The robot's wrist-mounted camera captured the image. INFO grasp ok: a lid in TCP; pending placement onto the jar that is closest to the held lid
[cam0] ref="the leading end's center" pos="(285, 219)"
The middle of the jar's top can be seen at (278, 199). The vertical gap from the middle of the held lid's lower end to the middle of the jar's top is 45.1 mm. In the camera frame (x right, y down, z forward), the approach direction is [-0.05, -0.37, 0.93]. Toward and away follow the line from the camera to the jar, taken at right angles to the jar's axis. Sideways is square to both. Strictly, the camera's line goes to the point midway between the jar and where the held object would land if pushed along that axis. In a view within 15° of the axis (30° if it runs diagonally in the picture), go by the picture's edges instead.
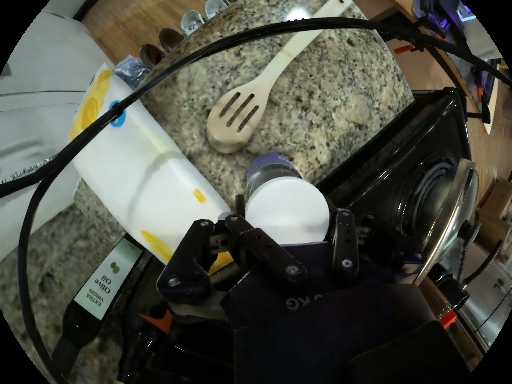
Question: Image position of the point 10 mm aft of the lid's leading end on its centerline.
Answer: (288, 223)
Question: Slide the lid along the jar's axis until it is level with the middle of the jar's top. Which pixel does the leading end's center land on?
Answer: (277, 196)
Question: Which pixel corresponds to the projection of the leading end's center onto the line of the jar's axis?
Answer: (287, 223)
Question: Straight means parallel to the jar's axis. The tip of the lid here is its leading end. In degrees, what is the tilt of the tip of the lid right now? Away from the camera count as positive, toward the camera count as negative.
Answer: +10°
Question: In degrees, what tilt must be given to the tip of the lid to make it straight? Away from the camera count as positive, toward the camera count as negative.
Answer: -10°
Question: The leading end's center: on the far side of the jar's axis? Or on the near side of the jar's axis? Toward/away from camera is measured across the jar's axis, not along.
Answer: Near side
